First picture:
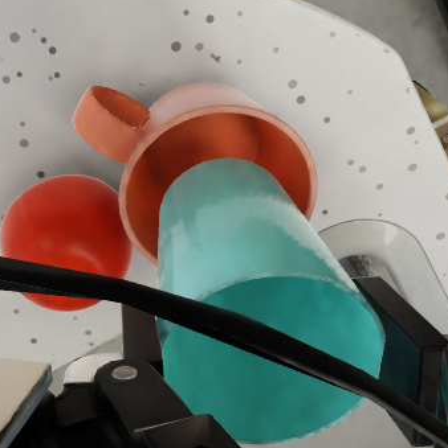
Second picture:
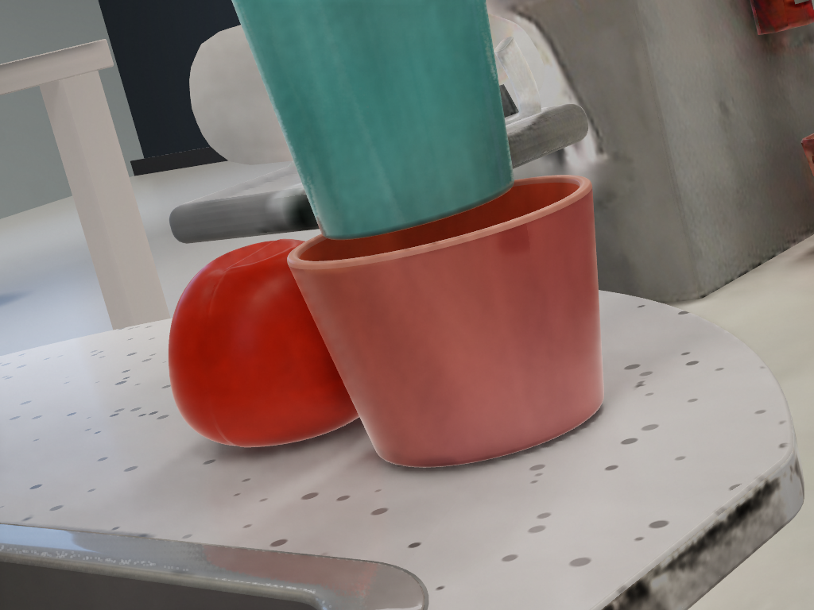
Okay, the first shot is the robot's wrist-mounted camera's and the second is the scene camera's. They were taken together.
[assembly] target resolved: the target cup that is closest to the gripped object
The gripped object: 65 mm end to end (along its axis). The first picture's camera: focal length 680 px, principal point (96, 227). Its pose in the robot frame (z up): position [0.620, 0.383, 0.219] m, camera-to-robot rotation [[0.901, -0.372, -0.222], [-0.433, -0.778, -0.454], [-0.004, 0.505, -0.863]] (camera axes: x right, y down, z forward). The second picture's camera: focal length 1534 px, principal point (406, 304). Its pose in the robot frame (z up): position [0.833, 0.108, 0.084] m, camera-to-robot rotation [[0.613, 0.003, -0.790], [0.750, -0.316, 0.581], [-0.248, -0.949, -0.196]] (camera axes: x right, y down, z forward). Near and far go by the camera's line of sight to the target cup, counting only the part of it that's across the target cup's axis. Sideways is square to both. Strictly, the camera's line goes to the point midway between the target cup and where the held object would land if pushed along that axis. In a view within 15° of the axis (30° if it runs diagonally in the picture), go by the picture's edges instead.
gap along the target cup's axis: 2.0 mm
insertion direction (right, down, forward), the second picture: [0.25, 0.95, 0.20]
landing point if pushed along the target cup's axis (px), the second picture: (421, 222)
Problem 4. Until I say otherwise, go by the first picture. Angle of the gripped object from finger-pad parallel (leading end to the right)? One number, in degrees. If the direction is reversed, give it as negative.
1
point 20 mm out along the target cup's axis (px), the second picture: (410, 112)
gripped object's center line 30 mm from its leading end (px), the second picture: (376, 53)
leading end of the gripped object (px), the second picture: (419, 211)
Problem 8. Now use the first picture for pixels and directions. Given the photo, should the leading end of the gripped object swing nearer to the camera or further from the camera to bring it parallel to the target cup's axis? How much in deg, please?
further, 1°
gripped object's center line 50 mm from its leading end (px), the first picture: (254, 321)
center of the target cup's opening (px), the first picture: (217, 199)
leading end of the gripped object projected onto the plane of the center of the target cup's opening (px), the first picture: (221, 209)
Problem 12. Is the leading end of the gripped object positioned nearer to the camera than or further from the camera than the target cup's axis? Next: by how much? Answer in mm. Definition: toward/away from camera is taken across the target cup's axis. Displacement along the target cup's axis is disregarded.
further, 3.6 mm
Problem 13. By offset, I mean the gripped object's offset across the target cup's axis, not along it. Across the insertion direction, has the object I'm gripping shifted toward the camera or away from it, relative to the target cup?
It has shifted away from the camera.
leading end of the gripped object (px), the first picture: (222, 213)
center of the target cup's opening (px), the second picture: (437, 216)
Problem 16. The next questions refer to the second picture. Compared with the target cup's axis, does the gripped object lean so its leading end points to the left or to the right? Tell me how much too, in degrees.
right, 1°
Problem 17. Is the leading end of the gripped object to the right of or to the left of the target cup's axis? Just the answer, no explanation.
left
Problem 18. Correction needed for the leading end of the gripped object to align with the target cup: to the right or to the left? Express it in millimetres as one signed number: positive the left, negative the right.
-3.0
